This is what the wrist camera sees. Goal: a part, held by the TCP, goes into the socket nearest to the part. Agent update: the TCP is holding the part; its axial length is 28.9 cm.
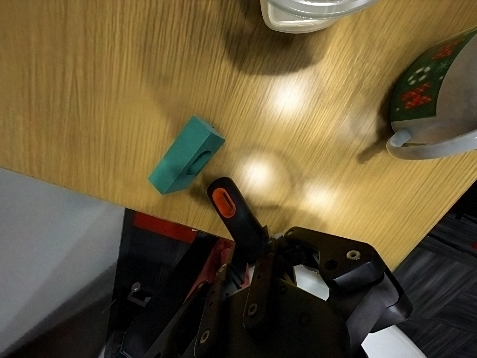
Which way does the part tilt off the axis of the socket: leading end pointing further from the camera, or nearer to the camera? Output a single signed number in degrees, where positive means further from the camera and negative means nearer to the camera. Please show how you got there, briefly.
If it were straight, the part would be seen about 77° from end-on
It's seen about 77° from end-on
Its rear end leans 77 - 77 = 0°
Answer: 0
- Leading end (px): (215, 181)
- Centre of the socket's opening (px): (198, 163)
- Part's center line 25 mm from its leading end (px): (226, 197)
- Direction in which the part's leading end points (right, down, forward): [-0.56, -0.82, 0.14]
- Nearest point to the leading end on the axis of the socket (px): (213, 177)
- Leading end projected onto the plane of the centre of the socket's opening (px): (202, 168)
